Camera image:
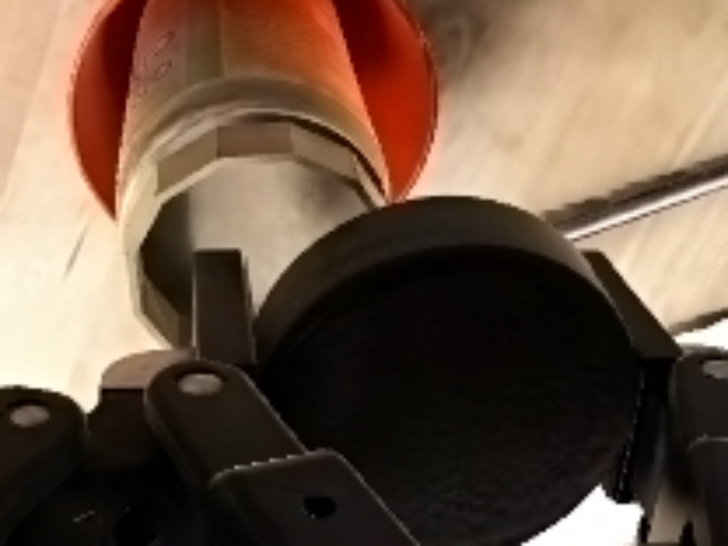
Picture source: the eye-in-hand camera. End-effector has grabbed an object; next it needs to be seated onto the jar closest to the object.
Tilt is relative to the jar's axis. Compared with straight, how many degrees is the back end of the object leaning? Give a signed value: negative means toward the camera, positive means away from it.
-4°
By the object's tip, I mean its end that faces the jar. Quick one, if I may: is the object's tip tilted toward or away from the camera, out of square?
Away
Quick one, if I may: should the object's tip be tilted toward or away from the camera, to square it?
Toward
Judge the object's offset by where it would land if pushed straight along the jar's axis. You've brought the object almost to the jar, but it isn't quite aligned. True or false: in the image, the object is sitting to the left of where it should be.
False
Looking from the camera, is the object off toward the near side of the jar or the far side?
Near side
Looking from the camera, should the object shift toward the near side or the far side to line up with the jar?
Far side
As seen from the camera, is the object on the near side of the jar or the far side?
near
